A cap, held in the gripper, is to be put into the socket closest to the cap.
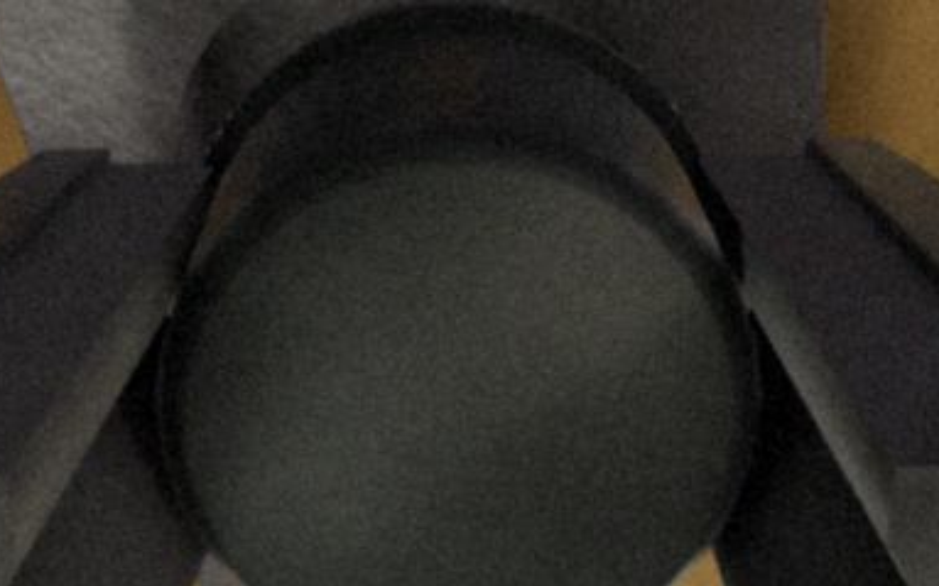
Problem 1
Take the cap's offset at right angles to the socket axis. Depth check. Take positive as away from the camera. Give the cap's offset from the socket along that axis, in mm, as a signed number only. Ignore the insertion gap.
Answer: -2.2
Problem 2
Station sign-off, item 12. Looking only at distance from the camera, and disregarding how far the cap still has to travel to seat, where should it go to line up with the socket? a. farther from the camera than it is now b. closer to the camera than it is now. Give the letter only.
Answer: a
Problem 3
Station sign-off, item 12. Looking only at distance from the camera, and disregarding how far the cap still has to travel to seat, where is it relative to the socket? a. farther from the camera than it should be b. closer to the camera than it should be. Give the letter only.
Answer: b
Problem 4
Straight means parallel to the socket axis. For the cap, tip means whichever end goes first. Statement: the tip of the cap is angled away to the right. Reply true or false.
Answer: false
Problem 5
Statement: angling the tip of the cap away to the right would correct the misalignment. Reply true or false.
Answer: true
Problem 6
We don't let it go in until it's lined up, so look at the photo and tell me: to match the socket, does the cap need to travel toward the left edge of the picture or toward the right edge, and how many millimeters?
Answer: Toward the left edge, 3.4 mm
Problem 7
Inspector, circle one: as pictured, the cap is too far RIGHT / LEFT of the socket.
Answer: Right
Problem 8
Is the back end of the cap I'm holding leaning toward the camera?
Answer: Yes.
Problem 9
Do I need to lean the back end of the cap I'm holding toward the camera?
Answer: No.
